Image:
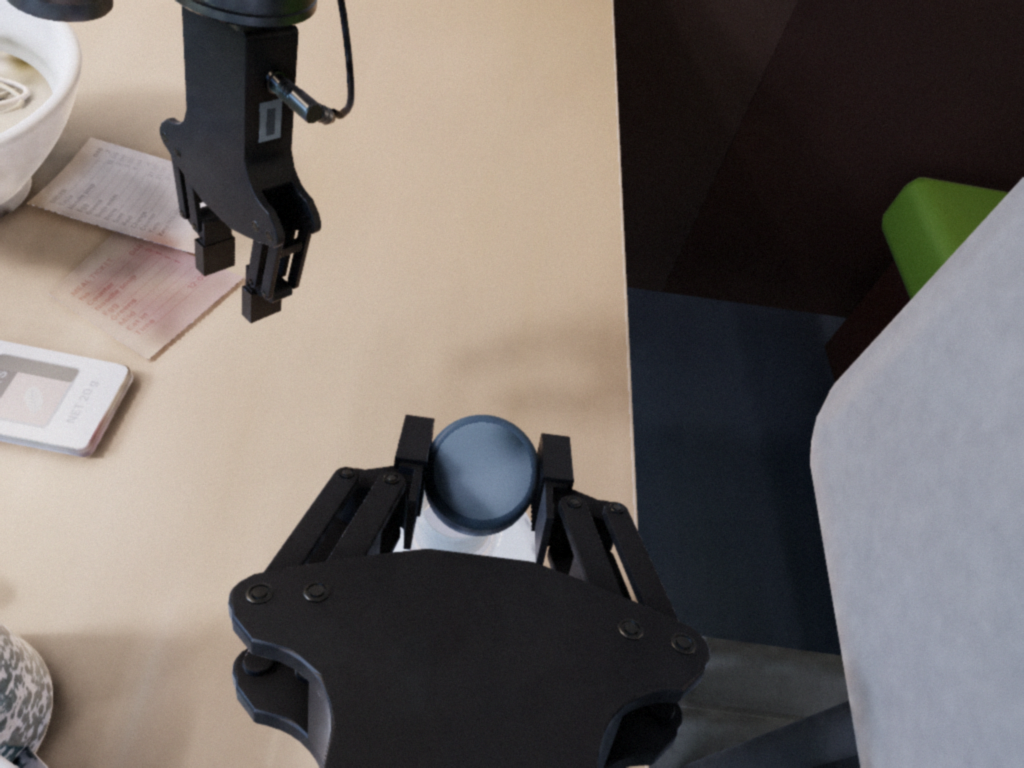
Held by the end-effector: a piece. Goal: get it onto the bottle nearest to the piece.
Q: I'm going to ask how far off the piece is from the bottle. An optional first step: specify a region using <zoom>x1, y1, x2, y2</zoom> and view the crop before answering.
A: <zoom>340, 350, 620, 630</zoom>
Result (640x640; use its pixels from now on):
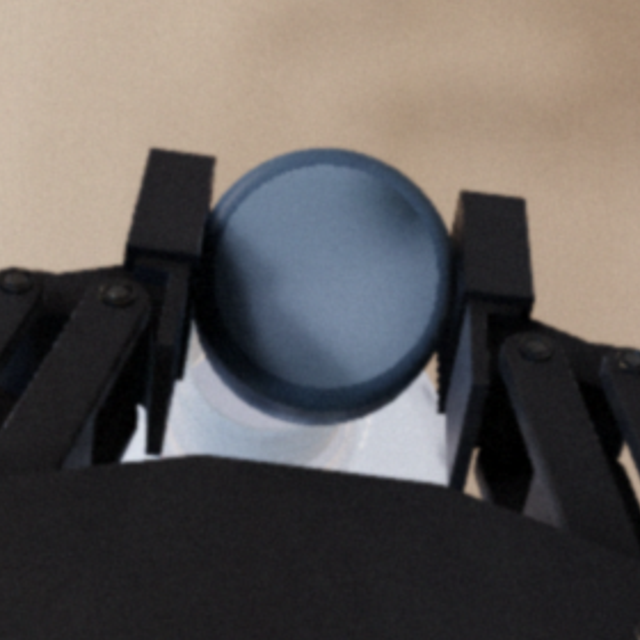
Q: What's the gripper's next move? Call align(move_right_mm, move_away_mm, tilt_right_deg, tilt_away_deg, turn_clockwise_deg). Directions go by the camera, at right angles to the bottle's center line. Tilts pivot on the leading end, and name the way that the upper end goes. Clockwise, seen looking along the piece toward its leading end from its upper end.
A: align(-4.4, 6.1, 0, 19, 0)
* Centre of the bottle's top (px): (270, 352)
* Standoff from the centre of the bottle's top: 30.7 mm
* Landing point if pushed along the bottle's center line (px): (292, 399)
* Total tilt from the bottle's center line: 19 degrees
